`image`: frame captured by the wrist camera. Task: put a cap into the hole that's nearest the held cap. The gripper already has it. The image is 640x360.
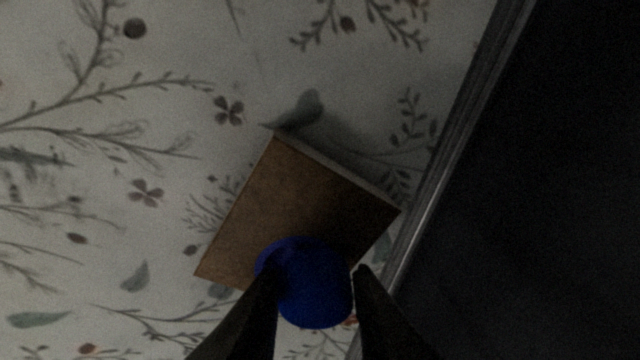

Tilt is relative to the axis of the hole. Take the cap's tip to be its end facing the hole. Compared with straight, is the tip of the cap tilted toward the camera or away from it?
The tip is tilted 4° toward the camera.
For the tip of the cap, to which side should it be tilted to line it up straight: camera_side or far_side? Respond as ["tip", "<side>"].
["tip", "far_side"]
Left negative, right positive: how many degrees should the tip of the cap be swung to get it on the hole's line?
-7°
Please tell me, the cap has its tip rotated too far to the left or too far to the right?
Too far to the right.
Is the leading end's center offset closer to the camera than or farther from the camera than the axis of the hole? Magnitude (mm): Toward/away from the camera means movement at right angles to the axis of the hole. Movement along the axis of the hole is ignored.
2.3 mm closer
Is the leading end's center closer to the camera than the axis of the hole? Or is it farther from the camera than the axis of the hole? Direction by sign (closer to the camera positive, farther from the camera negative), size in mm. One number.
2.3
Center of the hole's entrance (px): (297, 269)
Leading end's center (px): (316, 271)
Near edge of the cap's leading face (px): (314, 247)
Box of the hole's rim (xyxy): [262, 242, 330, 293]
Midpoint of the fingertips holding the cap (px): (316, 276)
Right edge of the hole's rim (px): (330, 264)
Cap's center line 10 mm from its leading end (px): (315, 292)
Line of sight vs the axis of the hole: 46°
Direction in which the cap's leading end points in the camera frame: [-0.01, -0.47, 0.88]
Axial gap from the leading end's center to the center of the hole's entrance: 5.1 mm
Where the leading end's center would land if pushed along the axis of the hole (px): (314, 263)
